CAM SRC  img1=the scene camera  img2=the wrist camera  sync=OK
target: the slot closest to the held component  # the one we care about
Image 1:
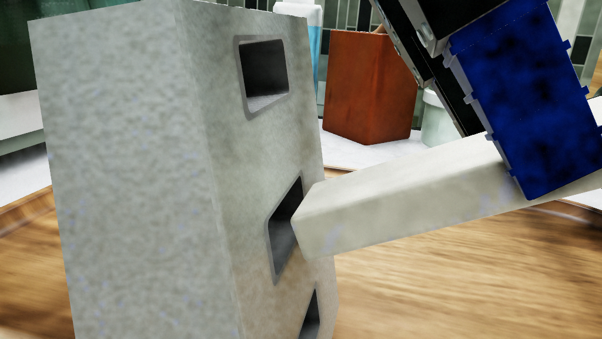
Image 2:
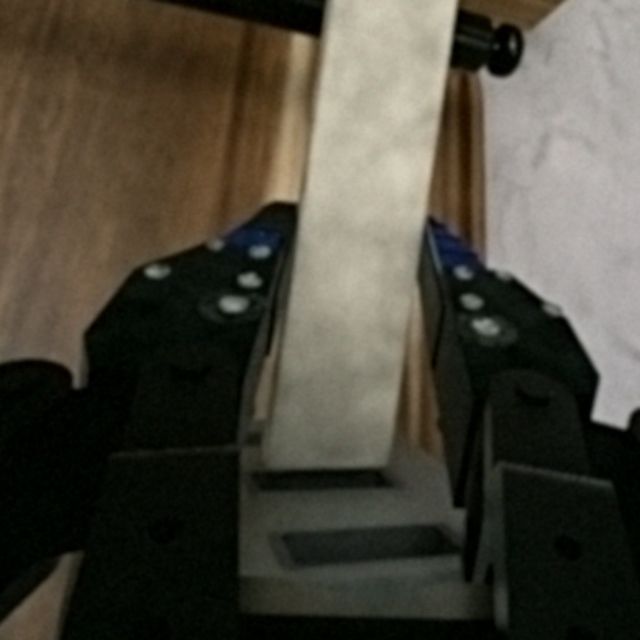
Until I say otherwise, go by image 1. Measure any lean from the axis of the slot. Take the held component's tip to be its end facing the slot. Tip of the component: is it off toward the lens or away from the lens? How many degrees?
Away from the lens, 3°
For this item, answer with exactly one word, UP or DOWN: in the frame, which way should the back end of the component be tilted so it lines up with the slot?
DOWN
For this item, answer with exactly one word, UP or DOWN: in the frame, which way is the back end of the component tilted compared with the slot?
UP
